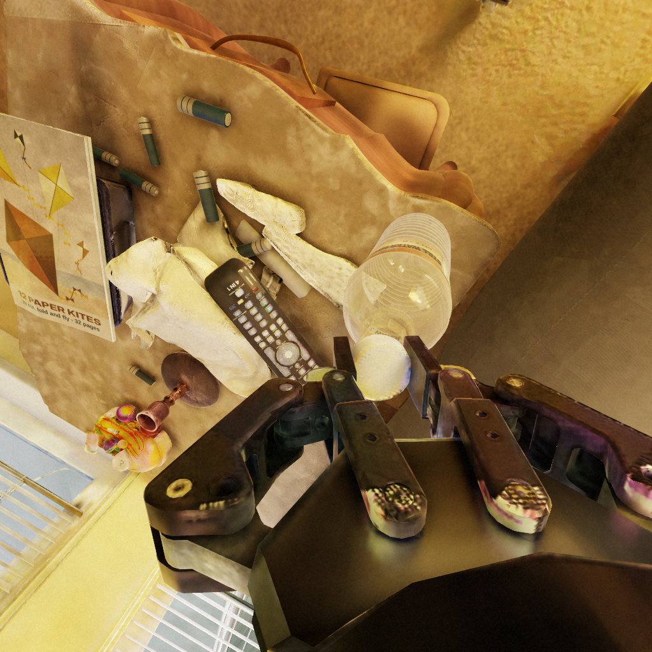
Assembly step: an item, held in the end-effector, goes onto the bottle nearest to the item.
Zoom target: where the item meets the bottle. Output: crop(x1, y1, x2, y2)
crop(340, 310, 460, 430)
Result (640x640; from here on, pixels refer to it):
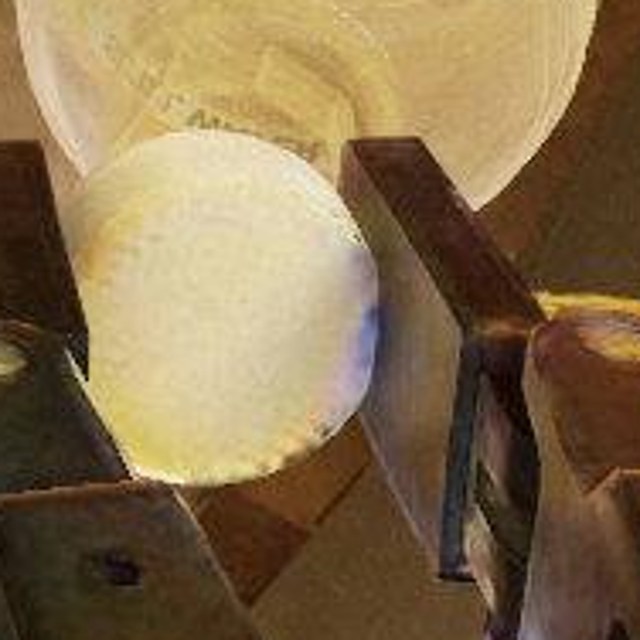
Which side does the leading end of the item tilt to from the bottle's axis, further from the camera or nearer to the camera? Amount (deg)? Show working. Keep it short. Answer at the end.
Leading end at (195, 284)
10 mm back along its center line: (216, 337)
If it were straight, that would be at (174, 350)
The difference has a component of 21.0 px nearer to the camera
At about 9.78 px/mm, that's 21.0 / 9.78 = 2.1 mm
Its rear end leans asin(2.1 / 10) = 12° that way, so its leading end points further from the camera
Final answer: 12° further
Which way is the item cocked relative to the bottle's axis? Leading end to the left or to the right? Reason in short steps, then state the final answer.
Leading end at (195, 284)
10 mm back along its center line: (216, 337)
If it were straight, that would be at (174, 350)
The difference has a component of 36.2 px to the right
At about 12.26 px/mm, that's 36.2 / 12.26 = 3.0 mm
Its rear end leans asin(3.0 / 10) = 17° that way, so its leading end points to the left
Final answer: Left
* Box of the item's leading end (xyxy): [29, 129, 361, 431]
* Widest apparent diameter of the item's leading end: 336 px
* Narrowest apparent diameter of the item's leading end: 298 px
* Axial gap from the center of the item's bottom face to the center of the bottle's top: 17.1 mm
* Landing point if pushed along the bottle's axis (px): (227, 187)
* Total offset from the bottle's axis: 0.2 mm
